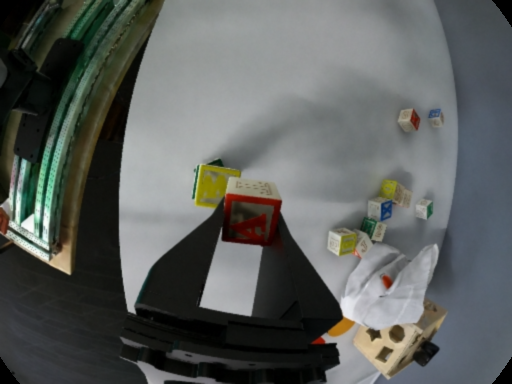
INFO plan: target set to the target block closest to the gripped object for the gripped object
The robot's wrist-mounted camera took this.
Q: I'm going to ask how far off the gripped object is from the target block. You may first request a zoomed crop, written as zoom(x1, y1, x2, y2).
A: zoom(140, 90, 300, 250)
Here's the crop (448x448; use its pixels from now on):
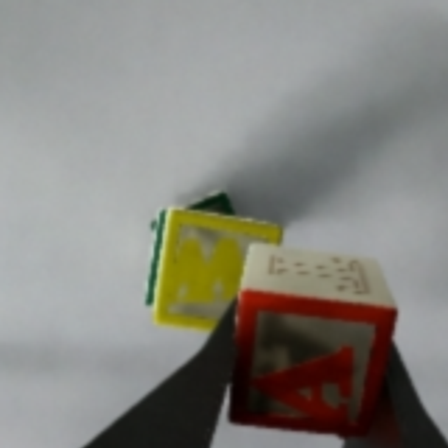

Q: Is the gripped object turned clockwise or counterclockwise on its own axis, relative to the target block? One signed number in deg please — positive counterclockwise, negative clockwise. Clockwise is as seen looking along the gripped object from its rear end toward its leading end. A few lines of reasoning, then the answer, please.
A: Across its leading end, its midline runs from (243, 301) to (367, 315)
Matched to the target block, that would run from (244, 297) to (366, 319)
So it's rolled about 4° counterclockwise
=> 4

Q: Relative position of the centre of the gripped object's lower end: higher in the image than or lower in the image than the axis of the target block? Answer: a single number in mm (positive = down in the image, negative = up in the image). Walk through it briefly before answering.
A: Leading end at (306, 308), target block at (218, 275)
Gap along the axis ≈ 13.6 mm
Pushed straight on, it lands at (293, 299)
Its miss has a component of 27.0 px down in the image
Scale that way ≈ 3.85 px/mm
Offset = 27.0 / 3.85 = 7.0 mm
=> 7.0

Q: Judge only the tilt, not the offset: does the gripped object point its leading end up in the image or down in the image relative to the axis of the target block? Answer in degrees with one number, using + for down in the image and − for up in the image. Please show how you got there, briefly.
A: Leading end at (306, 308)
30 mm back along its center line: (310, 369)
If it were straight, that would be at (345, 337)
The difference has a component of 31.9 px down in the image
At about 5.01 px/mm, that's 31.9 / 5.01 = 6.4 mm
Its rear end leans asin(6.4 / 30) = 12° that way, so its leading end points up in the image
=> -12

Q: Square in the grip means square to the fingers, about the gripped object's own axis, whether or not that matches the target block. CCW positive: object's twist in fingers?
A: +9°

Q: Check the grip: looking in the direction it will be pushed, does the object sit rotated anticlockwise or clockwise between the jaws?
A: It sits rotated anticlockwise between the jaws.

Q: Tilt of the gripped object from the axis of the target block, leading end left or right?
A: Right
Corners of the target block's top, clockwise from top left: (169, 207), (285, 226), (266, 339), (152, 325)
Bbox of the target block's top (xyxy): [152, 207, 285, 339]
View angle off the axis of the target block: 9°
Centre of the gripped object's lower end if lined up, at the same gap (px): (224, 282)
